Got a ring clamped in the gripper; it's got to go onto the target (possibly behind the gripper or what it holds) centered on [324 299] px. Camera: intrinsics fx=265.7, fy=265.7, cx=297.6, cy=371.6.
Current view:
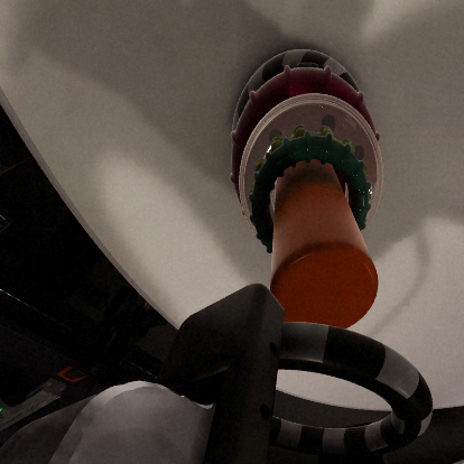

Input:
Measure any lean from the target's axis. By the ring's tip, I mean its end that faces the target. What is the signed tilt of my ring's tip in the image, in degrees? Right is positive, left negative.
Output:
13°
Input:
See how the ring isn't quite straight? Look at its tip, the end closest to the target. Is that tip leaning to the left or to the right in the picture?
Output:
Right
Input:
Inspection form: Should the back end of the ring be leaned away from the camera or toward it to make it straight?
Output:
The back end should be leaned 2° toward the camera.
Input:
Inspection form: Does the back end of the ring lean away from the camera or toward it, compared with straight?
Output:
The back end leans 2° away from the camera.
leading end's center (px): (311,391)
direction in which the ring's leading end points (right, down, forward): [0.18, -0.82, 0.55]
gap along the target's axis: 39.9 mm
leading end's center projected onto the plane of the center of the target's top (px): (304,302)
